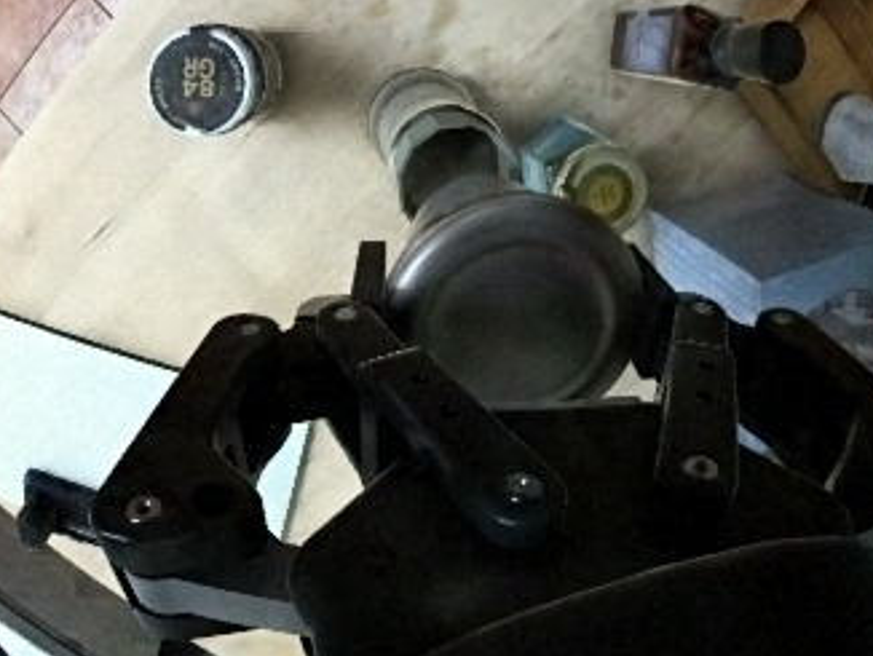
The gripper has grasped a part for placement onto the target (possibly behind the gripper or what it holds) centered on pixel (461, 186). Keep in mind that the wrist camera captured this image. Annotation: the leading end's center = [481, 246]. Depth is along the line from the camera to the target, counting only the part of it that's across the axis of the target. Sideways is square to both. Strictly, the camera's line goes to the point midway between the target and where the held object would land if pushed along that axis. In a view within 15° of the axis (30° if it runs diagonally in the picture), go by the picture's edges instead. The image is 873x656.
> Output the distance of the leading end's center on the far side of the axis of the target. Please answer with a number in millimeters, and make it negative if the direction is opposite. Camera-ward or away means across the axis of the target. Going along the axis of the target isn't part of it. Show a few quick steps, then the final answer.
Leading end at [481, 246], target at [461, 186]
Gap along the axis ≈ 9.9 mm
Pushed straight on, it lands at [477, 237]
Its miss has a component of 52.4 px farther from the camera
Scale that way ≈ 2.85 px/mm
Offset = 52.4 / 2.85 = 18.4 mm
Answer: 18.4
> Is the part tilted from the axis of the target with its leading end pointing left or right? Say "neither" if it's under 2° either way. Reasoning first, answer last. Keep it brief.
Leading end at [481, 246]
50 mm back along its center line: [509, 311]
If it were straight, that would be at [515, 310]
The difference has a component of 5.3 px left
At about 4.04 px/mm, that's 5.3 / 4.04 = 1.3 mm
Its rear end leans asin(1.3 / 50) = 1° that way, so its leading end points right
Answer: neither
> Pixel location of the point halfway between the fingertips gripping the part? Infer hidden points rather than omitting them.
[495, 265]
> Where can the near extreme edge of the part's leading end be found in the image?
[445, 183]
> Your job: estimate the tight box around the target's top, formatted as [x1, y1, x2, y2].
[397, 121, 523, 247]
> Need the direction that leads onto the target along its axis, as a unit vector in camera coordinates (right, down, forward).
[-0.03, -0.29, 0.96]
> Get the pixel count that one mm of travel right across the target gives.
3.0
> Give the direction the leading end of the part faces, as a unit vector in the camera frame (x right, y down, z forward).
[-0.01, -0.30, 0.96]
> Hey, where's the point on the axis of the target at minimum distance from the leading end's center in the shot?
[466, 192]
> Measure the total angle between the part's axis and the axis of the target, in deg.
2°
